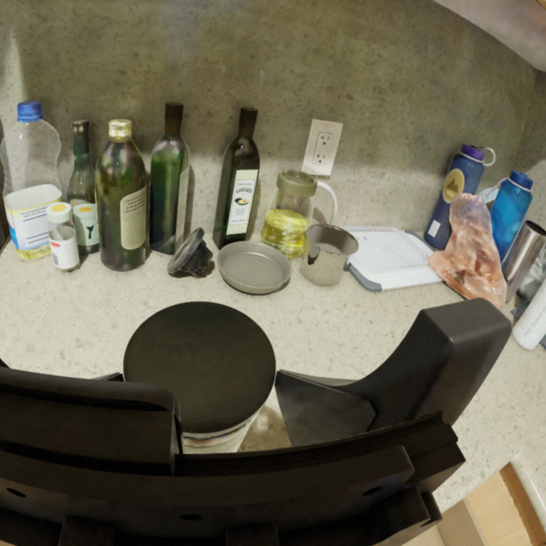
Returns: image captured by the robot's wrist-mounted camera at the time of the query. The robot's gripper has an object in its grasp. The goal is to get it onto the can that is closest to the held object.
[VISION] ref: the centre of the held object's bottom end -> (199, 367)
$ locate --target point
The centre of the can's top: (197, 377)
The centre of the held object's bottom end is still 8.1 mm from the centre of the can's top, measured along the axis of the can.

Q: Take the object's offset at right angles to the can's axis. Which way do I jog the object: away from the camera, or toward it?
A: toward
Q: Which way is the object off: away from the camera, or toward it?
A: away
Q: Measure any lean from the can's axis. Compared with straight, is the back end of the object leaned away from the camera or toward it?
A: Toward the camera
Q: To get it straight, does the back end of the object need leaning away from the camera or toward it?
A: Away from the camera
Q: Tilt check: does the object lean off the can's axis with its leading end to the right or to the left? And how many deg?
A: 4.1 deg right
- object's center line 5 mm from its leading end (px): (199, 363)
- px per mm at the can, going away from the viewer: 1.5
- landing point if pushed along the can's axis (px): (198, 375)
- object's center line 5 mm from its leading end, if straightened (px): (200, 362)
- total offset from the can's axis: 1.6 mm
